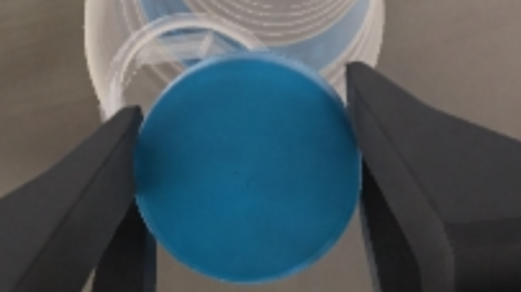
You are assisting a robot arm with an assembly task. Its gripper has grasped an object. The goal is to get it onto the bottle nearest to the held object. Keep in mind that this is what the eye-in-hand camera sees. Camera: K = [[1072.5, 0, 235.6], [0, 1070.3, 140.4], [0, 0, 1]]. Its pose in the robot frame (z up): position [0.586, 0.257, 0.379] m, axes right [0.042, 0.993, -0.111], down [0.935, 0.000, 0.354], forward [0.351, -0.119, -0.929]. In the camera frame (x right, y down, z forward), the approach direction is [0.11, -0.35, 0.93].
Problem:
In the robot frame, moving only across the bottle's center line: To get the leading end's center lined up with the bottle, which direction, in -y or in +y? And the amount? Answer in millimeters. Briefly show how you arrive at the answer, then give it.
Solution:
Move right ≈ -11.2 mm, along [0.36, 0.93, 0.00]
Move away from the camera ≈ 1.9 mm, along [0.93, -0.36, 0.00]
y: -11.2 × 0.93 + 1.9 × -0.36 = -11.1 mm
So: 11.1 mm -y

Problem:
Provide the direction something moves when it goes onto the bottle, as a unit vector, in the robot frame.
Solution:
[0.00, 0.00, -1.00]

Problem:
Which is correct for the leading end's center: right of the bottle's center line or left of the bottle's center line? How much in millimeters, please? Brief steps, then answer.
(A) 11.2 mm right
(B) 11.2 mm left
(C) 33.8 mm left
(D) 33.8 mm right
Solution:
Leading end at (250, 156), bottle at (182, 129)
Gap along the axis ≈ 6.0 mm
Pushed straight on, it lands at (254, 143)
Its miss has a component of 71.5 px right
Scale that way ≈ 6.37 px/mm
Offset = 71.5 / 6.37 = 11.2 mm
So: A

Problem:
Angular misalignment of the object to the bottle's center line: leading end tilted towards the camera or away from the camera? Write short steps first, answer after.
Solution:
If it were straight, the object would be seen about 22° from end-on
It's seen about 11° from end-on
Its rear end leans 22 - 11 = 11° towards the camera, so its leading end points away from the camera
So: away

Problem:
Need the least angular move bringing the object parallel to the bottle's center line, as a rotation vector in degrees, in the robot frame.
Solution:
[3, 11, 0]

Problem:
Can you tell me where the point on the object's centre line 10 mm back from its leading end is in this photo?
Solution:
(247, 169)

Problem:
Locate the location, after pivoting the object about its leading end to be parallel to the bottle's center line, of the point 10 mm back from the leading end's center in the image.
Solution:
(243, 182)
